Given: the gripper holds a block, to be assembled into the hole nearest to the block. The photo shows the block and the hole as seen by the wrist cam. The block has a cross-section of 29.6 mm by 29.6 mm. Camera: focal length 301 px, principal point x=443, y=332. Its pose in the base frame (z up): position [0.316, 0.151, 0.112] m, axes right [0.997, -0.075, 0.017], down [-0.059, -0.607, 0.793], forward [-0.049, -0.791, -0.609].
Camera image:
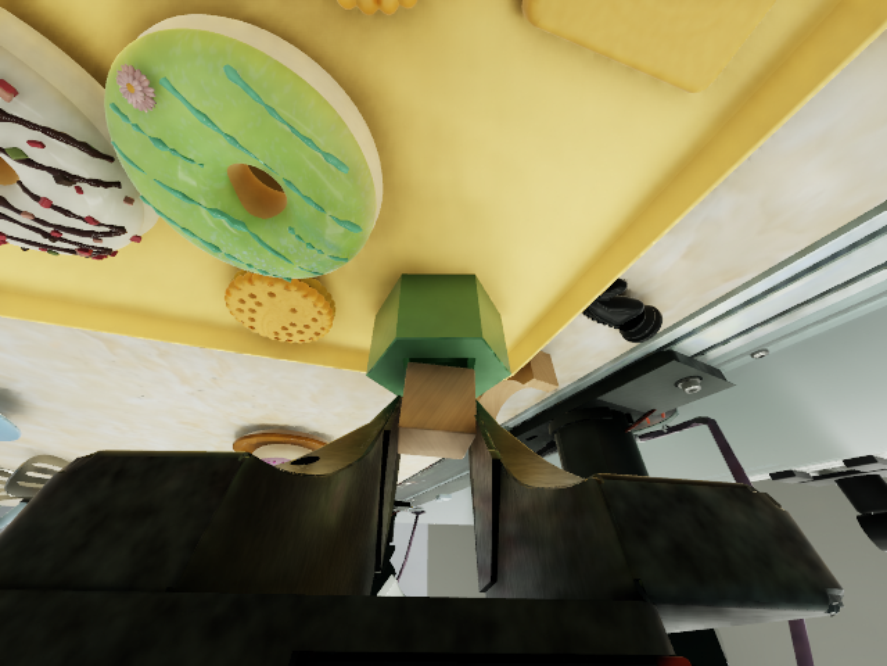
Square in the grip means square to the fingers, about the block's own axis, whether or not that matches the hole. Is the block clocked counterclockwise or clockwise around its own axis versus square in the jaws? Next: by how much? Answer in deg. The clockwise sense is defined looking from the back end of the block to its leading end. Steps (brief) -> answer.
Across its leading end, its midline runs from x=406, y=379 to x=468, y=385
Square in the fingers, that would run from x=406, y=380 to x=469, y=383
So it's rolled about 6° clockwise
Answer: clockwise, 6°

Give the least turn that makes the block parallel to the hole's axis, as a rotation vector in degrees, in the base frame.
[4, 3, 0]

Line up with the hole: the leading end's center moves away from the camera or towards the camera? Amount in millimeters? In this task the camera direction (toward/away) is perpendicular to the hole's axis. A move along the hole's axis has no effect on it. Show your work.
Leading end at x=437, y=382, hole at x=439, y=376
Gap along the axis ≈ 3.0 mm
Pushed straight in, it lands at x=437, y=376
Its miss has a component of 0.5 px away from the camera
Scale that way ≈ 1.04 px/mm
Offset = 0.5 / 1.04 = 0.5 mm
Answer: towards, 0.5 mm

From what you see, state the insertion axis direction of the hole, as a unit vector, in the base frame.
[0.00, 0.00, -1.00]
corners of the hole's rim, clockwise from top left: x=402, y=358, x=476, y=357, x=469, y=391, x=407, y=391
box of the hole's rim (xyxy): [402, 357, 476, 391]
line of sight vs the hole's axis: 61°
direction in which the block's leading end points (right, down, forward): [0.04, -0.75, 0.65]
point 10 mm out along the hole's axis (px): x=439, y=395
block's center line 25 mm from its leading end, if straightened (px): x=437, y=435
